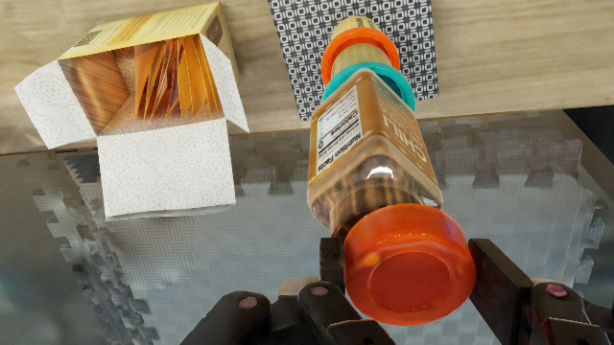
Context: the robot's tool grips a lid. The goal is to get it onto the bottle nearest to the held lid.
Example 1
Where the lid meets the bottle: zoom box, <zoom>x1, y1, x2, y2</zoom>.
<zoom>270, 55, 560, 345</zoom>
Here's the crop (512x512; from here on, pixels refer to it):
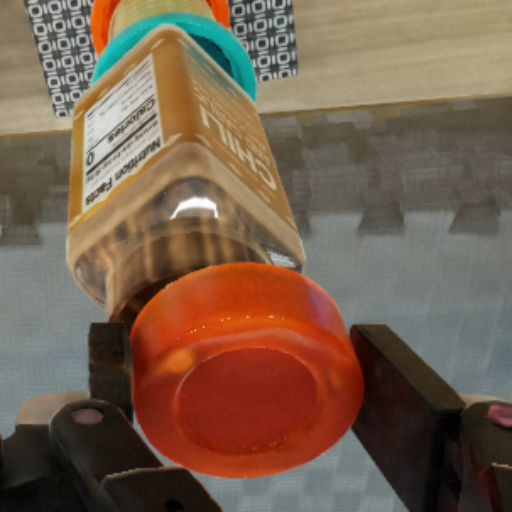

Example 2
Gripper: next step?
Shift the lid 7.6 mm to the left and 2.6 mm nearer to the camera. Then push it straight on.
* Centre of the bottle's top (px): [195, 337]
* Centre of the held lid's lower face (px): [235, 349]
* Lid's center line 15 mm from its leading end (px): [248, 403]
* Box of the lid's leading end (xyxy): [127, 261, 344, 425]
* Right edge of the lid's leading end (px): [346, 331]
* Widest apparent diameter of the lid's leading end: 218 px
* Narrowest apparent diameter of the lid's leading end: 161 px
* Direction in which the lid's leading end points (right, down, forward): [0.01, -0.54, 0.84]
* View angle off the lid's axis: 43°
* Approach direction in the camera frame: [0.03, -0.56, 0.82]
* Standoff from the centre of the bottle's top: 2.4 mm
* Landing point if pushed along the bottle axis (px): [233, 341]
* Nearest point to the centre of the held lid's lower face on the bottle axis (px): [196, 345]
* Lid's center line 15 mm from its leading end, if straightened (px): [246, 404]
